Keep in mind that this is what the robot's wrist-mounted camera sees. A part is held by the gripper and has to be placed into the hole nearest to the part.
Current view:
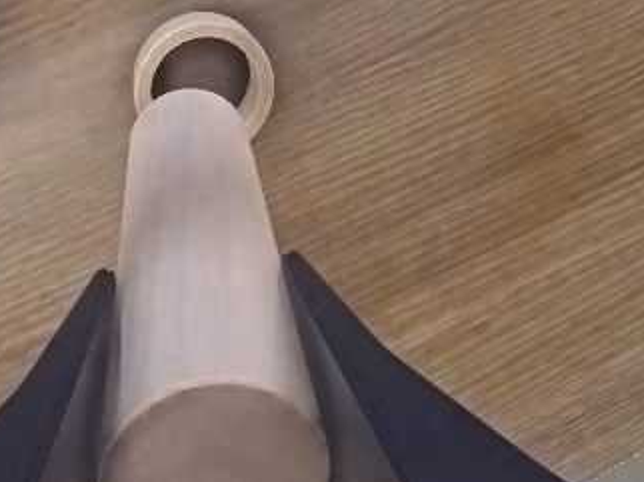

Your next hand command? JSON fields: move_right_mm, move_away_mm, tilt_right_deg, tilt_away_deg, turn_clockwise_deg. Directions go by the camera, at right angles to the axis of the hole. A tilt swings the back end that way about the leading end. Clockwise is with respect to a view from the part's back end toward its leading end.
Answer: {"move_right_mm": 8.8, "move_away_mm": -1.0, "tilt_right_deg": 5, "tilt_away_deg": -4, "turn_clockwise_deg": 0}
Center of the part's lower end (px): (189, 144)
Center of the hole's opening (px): (205, 91)
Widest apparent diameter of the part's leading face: 118 px
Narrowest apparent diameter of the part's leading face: 108 px
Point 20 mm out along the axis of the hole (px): (215, 114)
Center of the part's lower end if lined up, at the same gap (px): (220, 128)
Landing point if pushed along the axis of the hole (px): (178, 104)
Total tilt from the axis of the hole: 6°
